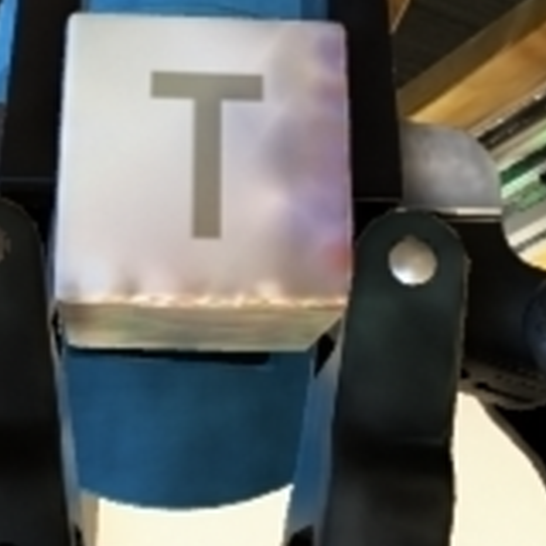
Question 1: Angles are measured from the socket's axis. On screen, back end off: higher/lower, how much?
Higher, 10°

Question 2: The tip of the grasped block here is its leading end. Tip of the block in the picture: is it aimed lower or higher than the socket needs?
lower

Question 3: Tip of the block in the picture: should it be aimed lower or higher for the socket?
higher

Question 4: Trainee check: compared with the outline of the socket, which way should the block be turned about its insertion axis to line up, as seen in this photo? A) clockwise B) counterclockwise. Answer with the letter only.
A

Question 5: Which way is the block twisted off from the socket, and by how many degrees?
Counterclockwise, 3°

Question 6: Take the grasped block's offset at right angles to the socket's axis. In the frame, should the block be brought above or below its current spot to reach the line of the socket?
Below

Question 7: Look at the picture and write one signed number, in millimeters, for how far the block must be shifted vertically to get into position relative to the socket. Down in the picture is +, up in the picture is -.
+2.2 mm
